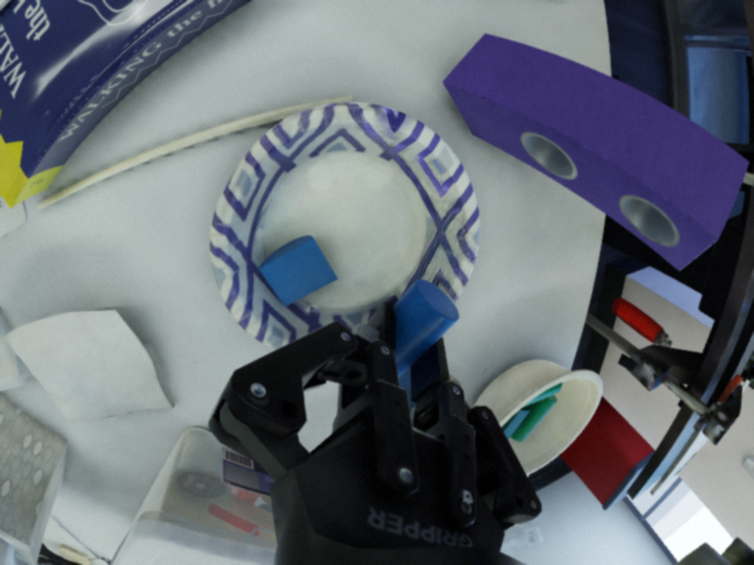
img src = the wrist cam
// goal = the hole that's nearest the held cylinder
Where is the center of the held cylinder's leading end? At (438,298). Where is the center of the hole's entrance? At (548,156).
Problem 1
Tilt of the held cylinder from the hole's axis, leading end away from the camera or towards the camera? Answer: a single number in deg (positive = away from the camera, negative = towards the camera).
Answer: -13
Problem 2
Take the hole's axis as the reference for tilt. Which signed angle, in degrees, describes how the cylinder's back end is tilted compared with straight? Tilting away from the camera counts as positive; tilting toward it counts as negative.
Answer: +13°
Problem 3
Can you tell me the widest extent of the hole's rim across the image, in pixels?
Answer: 59 px
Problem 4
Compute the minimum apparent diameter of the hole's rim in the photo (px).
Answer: 22 px
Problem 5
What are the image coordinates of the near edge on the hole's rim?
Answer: (555,146)
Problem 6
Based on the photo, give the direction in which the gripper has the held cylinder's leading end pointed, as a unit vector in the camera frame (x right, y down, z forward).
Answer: [0.58, -0.70, -0.41]
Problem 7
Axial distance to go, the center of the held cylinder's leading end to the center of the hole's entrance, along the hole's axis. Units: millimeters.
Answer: 93 mm
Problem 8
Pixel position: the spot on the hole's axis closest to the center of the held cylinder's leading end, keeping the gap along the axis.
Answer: (438,299)
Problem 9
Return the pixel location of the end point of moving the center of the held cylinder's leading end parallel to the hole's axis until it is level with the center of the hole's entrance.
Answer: (547,157)
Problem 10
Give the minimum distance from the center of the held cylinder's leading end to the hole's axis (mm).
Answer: 2 mm
